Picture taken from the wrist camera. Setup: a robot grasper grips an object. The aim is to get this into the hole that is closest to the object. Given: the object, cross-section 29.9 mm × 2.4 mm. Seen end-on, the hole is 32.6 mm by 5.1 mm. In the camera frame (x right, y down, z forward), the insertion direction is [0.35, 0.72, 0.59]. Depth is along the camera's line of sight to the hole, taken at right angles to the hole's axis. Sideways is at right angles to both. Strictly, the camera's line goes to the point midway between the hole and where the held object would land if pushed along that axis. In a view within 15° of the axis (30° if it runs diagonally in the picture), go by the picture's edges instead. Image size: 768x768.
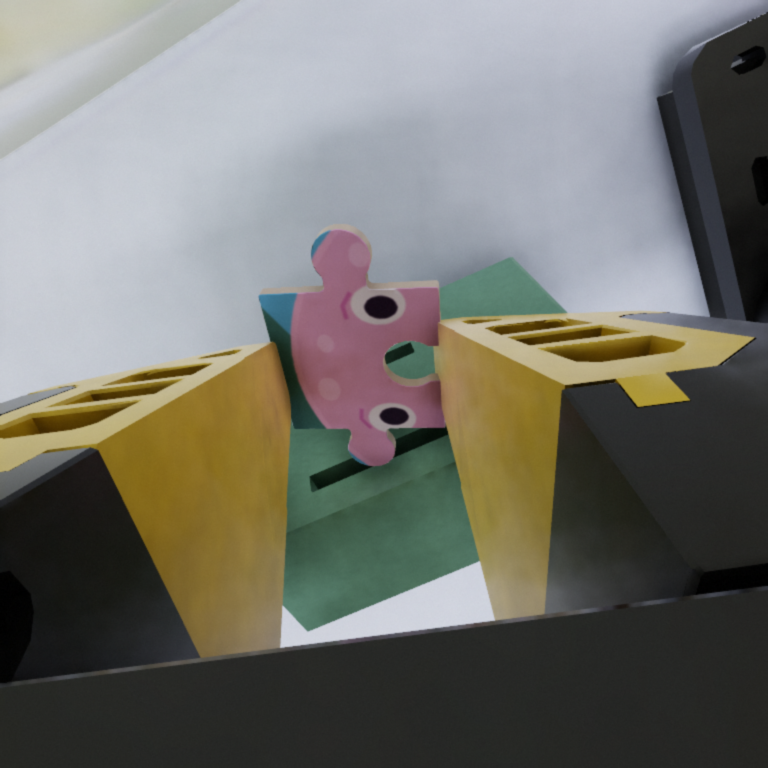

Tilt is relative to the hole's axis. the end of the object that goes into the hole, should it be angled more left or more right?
right
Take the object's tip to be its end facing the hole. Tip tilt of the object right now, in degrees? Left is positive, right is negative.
+14°
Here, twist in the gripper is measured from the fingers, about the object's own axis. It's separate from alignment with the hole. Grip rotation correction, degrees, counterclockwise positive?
+10°
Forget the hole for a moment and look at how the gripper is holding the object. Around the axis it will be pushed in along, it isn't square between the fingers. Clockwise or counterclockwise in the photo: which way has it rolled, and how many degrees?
clockwise, 10 degrees
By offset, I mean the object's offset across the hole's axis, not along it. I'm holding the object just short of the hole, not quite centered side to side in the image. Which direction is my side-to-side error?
Leftward.
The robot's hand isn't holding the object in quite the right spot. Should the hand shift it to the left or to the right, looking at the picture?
It should shift it to the right.
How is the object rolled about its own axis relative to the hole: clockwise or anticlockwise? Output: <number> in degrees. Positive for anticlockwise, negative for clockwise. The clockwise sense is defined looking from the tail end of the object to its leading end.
-17
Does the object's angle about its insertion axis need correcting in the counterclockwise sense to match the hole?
Yes.
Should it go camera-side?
No.
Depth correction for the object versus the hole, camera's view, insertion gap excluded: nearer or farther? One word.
farther
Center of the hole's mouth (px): [379, 455]
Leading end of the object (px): [374, 462]
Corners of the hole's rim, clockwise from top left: [309, 476], [445, 418], [452, 432], [311, 492]
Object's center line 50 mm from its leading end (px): [337, 231]
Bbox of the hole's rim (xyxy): [309, 418, 452, 492]
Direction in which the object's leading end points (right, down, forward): [0.10, 0.79, 0.60]
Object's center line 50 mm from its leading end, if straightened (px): [256, 254]
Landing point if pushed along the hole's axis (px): [378, 470]
